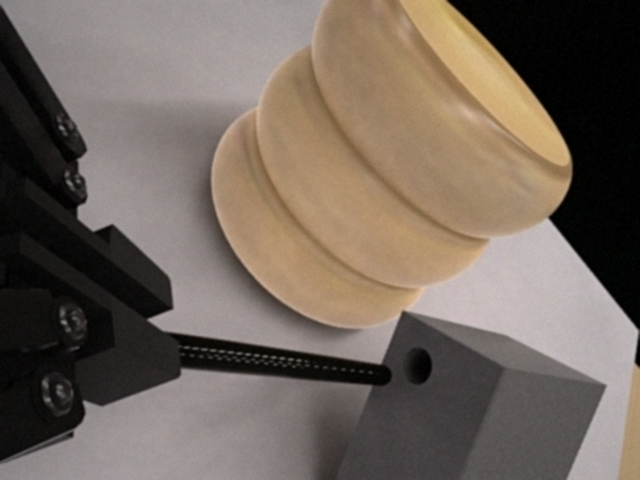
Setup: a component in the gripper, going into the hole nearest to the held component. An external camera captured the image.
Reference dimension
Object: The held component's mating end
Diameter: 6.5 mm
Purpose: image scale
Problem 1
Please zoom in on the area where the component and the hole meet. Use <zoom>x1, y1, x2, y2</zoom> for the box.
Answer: <zoom>310, 270, 460, 420</zoom>
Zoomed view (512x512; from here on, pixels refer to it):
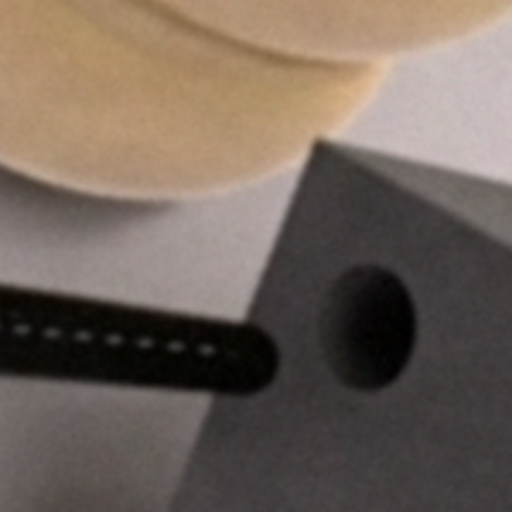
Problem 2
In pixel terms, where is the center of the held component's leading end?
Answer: (267, 362)
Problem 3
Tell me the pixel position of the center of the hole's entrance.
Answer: (366, 327)
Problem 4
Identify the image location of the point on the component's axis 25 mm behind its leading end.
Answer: (25, 333)
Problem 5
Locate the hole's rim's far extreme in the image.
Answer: (318, 321)
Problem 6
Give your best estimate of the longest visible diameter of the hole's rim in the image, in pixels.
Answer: 129 px
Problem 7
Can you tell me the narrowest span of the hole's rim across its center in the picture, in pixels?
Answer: 98 px
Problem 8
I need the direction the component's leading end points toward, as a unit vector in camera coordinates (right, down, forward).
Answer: [0.75, 0.24, 0.61]
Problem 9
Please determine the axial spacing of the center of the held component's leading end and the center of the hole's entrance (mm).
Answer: 3.8 mm
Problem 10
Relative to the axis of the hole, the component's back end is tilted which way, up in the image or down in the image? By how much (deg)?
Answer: 0°
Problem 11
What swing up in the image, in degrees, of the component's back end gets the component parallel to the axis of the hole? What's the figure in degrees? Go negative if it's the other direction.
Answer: 0
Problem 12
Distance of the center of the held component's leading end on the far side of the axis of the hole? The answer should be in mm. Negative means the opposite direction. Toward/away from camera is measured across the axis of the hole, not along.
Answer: 6.3
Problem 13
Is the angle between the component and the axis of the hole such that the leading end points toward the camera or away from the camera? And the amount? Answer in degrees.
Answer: Away, 1°
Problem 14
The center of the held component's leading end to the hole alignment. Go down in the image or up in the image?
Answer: Up
